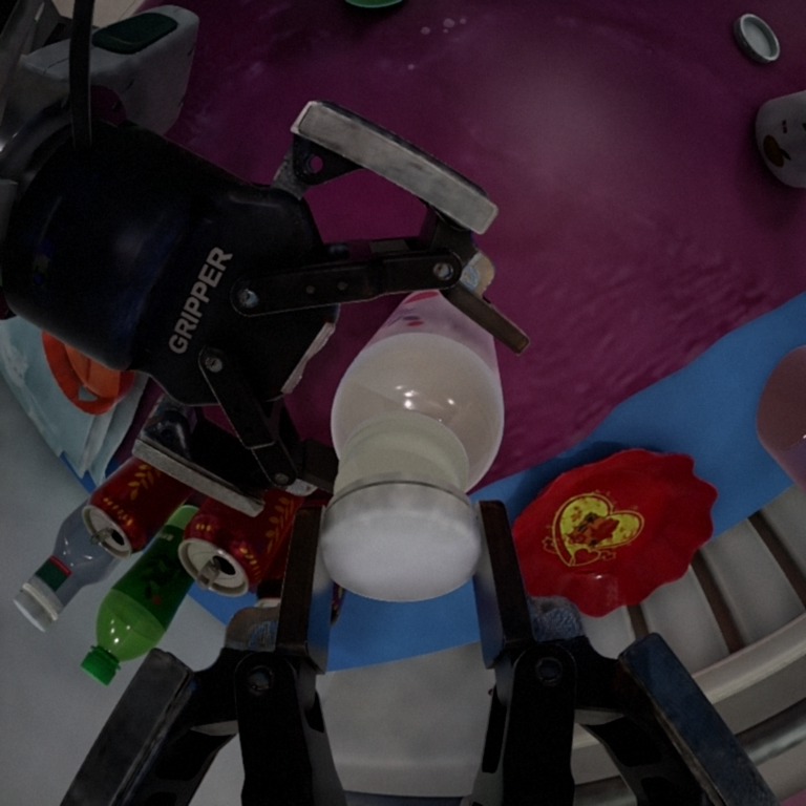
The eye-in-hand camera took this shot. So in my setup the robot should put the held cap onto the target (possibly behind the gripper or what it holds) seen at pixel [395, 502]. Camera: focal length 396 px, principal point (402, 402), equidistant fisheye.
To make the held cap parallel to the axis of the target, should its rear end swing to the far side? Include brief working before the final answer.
Leading end at (400, 527)
10 mm back along its center line: (400, 559)
If it were straight, that would be at (394, 555)
The difference has a component of 2.7 px to the far side
At about 2.74 px/mm, that's 2.7 / 2.74 = 1.0 mm
Its rear end leans asin(1.0 / 10) = 6° that way, so its leading end points to the near side
So: No

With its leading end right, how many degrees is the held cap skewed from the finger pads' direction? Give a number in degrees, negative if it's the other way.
2

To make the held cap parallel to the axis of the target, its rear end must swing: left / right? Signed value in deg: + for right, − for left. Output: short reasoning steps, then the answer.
Leading end at (400, 527)
10 mm back along its center line: (400, 559)
If it were straight, that would be at (394, 555)
The difference has a component of 6.5 px right
At about 4.22 px/mm, that's 6.5 / 4.22 = 1.5 mm
Its rear end leans asin(1.5 / 10) = 9° that way, so its leading end points left
So: -9
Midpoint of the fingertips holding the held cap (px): (400, 520)
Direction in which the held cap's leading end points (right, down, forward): [0.01, -0.54, 0.84]
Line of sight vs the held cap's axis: 50°
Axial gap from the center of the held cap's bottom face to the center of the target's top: 9.8 mm
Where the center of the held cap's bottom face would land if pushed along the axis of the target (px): (406, 503)
